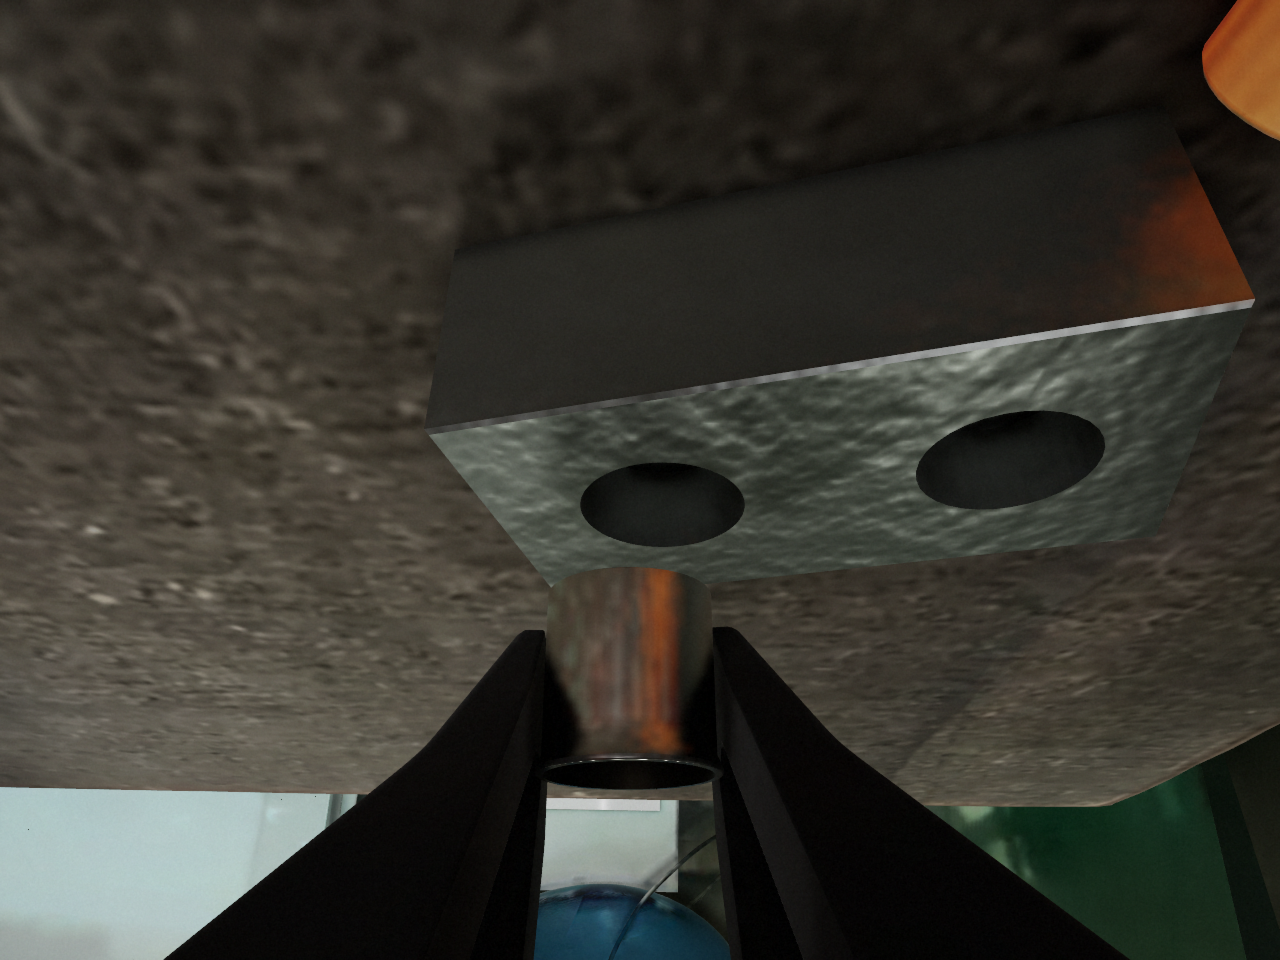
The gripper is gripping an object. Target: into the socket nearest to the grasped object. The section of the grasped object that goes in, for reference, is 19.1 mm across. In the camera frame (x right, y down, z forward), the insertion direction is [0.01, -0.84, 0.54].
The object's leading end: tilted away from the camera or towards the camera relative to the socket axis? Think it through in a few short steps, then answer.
Leading end at (629, 596)
20 mm back along its center line: (629, 772)
If it were straight, that would be at (626, 768)
The difference has a component of 4.9 px away from the camera
At about 2.52 px/mm, that's 4.9 / 2.52 = 1.9 mm
Its rear end leans asin(1.9 / 20) = 5° that way, so its leading end points towards the camera
So: towards
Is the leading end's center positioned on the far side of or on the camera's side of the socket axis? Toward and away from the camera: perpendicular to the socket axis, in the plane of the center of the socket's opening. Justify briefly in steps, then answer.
Leading end at (629, 596), socket at (662, 507)
Gap along the axis ≈ 13.8 mm
Pushed straight in, it lands at (631, 496)
Its miss has a component of 11.6 px towards the camera
Scale that way ≈ 4.07 px/mm
Offset = 11.6 / 4.07 = 2.9 mm
So: camera's side
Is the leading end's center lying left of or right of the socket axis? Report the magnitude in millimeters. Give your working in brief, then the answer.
Leading end at (629, 596), socket at (662, 507)
Gap along the axis ≈ 13.8 mm
Pushed straight in, it lands at (631, 496)
Its miss has a component of 30.6 px left
Scale that way ≈ 7.87 px/mm
Offset = 30.6 / 7.87 = 3.9 mm
So: left, 3.9 mm
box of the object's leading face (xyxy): [548, 566, 710, 621]
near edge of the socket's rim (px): (664, 462)
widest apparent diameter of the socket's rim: 164 px
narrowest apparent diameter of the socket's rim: 84 px
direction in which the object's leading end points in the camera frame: [0.00, -0.89, 0.45]
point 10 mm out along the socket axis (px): (662, 578)
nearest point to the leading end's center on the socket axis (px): (662, 606)
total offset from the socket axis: 4.8 mm
